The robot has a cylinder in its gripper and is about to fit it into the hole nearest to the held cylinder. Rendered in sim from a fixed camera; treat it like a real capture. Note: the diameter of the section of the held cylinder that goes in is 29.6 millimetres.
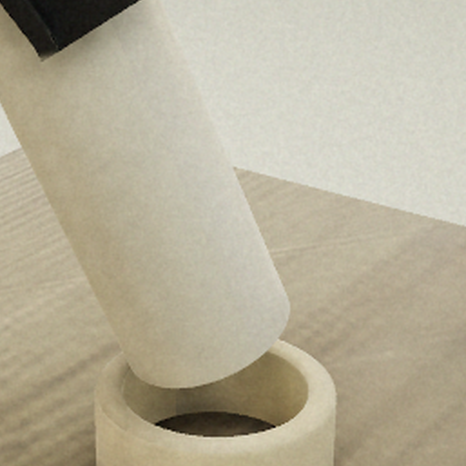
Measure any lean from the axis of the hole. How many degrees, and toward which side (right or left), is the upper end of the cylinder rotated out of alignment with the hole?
21° to the left

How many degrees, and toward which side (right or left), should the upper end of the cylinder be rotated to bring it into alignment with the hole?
21° to the right

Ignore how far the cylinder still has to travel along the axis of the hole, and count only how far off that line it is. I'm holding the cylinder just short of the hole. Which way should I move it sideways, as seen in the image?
Right.

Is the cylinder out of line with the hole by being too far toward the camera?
No

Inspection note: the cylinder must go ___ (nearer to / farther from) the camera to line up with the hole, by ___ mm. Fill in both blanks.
Nearer to, 3 mm

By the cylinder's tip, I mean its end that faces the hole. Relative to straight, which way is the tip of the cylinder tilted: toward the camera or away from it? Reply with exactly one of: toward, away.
away
